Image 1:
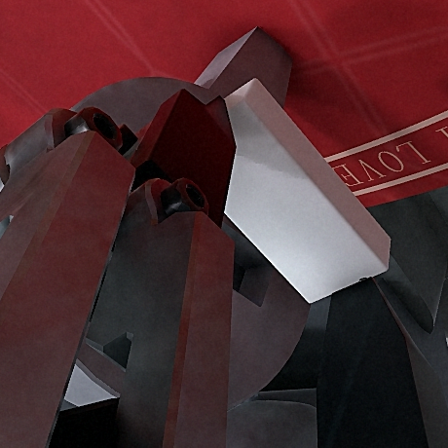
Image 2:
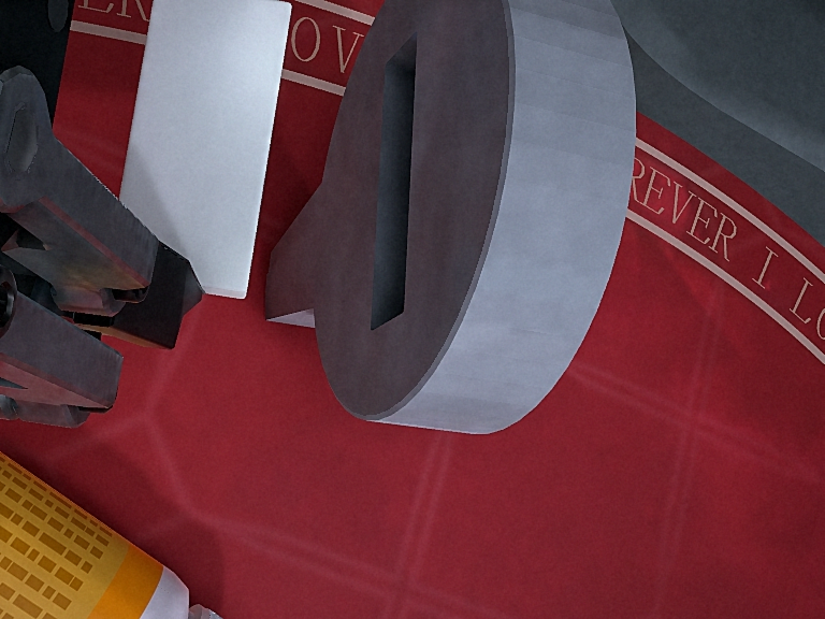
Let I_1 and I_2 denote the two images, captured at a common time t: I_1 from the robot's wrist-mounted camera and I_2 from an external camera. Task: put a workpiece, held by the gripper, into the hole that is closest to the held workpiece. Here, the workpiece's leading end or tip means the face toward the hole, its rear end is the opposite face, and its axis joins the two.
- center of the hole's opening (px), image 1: [195, 232]
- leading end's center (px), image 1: [247, 217]
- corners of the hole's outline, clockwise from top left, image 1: [124, 149], [276, 260], [261, 308], [97, 197]
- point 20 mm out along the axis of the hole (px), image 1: [244, 212]
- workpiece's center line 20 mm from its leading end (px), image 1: [315, 180]
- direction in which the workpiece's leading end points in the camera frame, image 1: [-0.77, 0.46, 0.44]
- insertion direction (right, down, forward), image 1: [-0.69, 0.33, 0.65]
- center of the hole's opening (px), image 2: [394, 180]
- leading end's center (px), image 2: [268, 152]
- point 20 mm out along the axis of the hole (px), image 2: [289, 157]
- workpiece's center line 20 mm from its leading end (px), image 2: [150, 132]
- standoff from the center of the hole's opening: 25.0 mm
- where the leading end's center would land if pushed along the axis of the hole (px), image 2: [402, 181]
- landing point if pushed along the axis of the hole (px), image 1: [185, 241]
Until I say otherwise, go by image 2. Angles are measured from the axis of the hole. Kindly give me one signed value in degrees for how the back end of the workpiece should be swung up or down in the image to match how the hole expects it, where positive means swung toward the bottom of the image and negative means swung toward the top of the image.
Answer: -2°
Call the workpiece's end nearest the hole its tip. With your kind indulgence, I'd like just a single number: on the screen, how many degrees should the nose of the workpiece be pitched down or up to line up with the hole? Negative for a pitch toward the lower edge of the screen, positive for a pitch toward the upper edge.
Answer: -2°
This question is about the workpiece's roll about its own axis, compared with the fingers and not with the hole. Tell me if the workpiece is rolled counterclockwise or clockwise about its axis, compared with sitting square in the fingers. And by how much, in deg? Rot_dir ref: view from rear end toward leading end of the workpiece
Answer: 0°
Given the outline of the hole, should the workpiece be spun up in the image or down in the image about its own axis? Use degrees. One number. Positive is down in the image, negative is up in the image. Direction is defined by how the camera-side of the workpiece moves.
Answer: -11
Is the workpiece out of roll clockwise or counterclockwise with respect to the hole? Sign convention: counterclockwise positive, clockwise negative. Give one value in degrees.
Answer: -11
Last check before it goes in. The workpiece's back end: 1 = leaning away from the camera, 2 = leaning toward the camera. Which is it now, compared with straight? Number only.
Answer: 1
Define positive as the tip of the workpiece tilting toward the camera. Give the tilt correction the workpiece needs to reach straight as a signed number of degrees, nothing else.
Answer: -14
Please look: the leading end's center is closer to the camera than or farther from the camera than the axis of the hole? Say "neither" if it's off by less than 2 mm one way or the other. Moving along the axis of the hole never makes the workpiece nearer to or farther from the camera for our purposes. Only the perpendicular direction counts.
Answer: closer
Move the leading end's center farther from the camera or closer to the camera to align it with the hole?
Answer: farther
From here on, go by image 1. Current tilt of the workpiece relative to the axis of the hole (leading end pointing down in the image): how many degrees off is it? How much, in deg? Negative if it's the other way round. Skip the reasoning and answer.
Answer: 6
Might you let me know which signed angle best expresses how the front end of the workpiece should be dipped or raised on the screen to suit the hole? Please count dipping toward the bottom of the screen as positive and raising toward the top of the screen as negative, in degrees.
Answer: -6°
